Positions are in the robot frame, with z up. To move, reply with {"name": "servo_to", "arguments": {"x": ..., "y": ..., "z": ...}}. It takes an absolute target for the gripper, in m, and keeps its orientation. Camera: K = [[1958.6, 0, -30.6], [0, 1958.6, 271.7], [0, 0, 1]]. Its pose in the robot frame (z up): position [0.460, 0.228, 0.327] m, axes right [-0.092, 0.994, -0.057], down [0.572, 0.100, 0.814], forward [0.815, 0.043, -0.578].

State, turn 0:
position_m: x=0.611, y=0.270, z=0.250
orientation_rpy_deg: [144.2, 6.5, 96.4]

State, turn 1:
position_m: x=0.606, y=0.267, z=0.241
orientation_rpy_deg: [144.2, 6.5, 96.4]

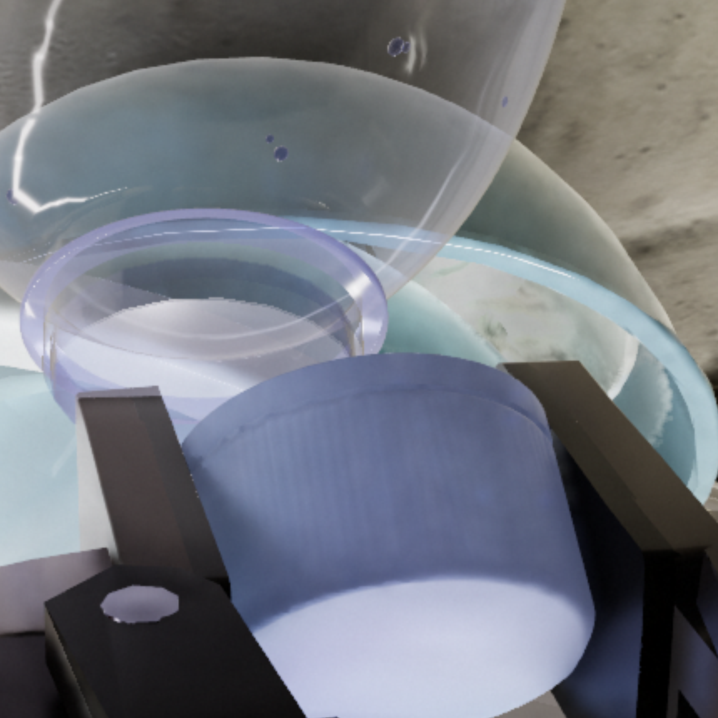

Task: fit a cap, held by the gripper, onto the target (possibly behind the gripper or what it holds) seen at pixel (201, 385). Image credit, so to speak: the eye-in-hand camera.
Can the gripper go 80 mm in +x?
{"name": "servo_to", "arguments": {"x": 0.686, "y": 0.267, "z": 0.241}}

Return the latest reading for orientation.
[144.2, 6.5, 96.4]

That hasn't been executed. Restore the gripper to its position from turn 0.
{"name": "servo_to", "arguments": {"x": 0.611, "y": 0.270, "z": 0.250}}

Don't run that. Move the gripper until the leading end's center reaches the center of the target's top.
{"name": "servo_to", "arguments": {"x": 0.607, "y": 0.255, "z": 0.235}}
